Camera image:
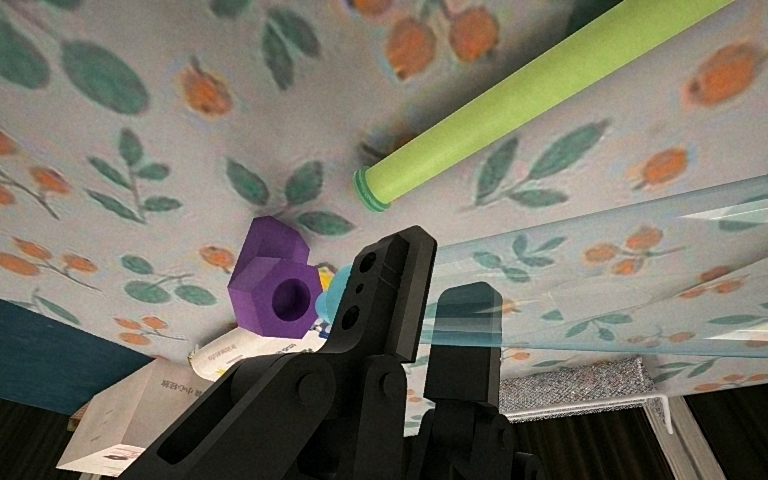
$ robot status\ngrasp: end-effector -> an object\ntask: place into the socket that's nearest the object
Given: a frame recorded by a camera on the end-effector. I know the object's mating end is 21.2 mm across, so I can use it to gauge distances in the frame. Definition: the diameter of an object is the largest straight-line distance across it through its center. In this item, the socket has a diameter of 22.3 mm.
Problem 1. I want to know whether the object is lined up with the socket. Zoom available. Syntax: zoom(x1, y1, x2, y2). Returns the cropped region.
zoom(200, 110, 530, 440)
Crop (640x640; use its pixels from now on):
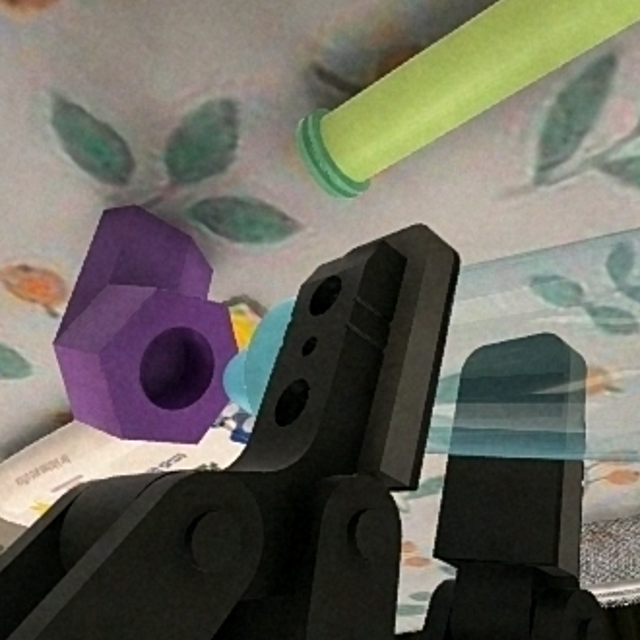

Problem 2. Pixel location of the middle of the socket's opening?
(178, 368)

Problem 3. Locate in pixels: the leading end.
(243, 379)

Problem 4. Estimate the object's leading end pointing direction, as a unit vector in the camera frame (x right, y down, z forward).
[-0.65, 0.19, 0.73]

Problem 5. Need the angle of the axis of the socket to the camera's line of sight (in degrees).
30.3°

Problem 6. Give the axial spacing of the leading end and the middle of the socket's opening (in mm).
34.7 mm

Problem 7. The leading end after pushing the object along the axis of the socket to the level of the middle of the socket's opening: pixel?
(168, 363)

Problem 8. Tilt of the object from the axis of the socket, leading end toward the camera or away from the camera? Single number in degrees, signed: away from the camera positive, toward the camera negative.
5.1

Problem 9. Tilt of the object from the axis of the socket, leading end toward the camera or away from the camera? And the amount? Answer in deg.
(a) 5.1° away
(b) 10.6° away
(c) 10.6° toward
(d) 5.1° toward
a

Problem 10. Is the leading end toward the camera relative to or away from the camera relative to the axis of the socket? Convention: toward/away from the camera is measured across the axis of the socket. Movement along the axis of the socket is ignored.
Toward

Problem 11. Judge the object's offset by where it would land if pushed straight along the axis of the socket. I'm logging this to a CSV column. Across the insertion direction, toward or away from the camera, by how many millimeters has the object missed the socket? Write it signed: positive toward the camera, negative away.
3.3

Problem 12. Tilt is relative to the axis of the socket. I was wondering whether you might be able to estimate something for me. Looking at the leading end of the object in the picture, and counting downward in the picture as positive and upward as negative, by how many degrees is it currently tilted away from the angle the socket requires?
+9.2°

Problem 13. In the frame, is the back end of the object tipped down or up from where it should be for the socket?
up

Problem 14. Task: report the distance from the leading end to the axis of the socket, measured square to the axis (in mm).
3.4 mm
